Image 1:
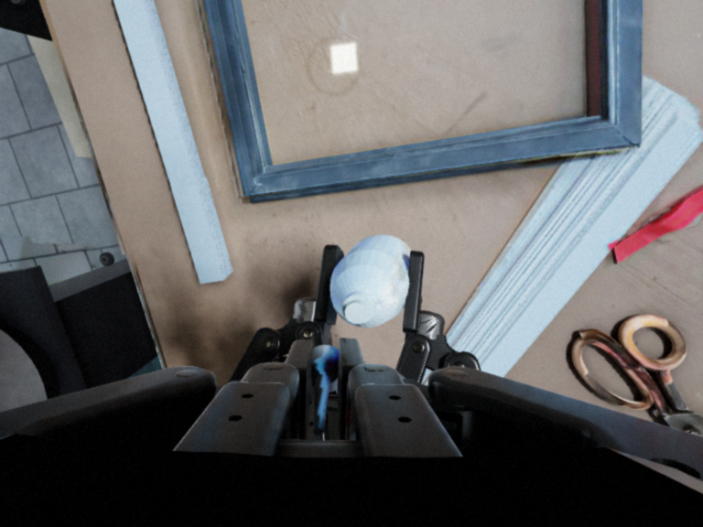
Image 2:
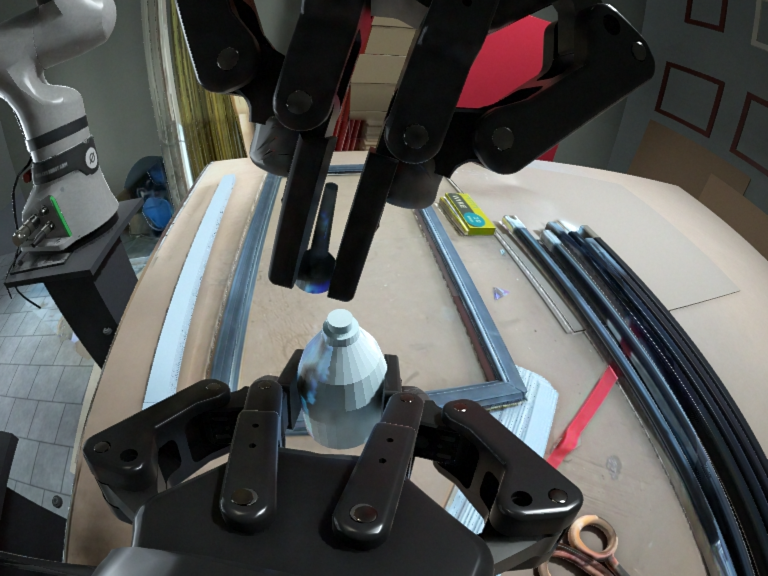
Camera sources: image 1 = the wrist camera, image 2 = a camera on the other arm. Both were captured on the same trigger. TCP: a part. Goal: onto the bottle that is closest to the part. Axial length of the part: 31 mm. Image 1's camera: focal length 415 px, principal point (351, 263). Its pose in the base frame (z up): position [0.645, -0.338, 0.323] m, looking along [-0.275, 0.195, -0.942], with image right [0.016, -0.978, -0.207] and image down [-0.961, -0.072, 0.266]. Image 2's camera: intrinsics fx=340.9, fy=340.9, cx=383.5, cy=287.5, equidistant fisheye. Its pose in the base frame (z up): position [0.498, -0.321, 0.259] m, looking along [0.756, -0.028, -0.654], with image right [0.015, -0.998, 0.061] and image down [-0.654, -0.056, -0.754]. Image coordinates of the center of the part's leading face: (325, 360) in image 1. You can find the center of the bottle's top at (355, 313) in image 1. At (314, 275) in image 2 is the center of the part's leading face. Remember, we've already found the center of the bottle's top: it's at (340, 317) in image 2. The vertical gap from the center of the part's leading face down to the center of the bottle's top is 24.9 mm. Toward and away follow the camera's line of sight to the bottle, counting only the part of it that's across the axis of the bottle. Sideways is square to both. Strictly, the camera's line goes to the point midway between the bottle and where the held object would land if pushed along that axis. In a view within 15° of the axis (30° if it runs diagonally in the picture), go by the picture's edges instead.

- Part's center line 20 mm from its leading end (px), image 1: (320, 401)
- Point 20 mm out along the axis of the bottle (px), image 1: (344, 335)
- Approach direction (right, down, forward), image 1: [0.21, -0.27, 0.94]
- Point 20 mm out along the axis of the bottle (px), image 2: (338, 273)
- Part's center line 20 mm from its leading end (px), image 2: (324, 222)
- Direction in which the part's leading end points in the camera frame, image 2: [-0.26, 0.62, 0.74]
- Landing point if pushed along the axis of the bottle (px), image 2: (320, 333)
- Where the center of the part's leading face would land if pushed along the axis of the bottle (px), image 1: (341, 330)
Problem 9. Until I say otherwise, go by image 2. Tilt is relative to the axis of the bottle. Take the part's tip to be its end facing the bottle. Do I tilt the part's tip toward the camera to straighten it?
Yes.
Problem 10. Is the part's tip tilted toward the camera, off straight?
No.
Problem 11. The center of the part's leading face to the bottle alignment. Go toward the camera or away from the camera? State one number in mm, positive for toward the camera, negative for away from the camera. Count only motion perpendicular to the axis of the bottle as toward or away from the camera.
-6.9
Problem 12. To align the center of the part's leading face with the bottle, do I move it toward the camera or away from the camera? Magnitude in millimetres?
Away, 6.9 mm
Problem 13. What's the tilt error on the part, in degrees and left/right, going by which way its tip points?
10° left
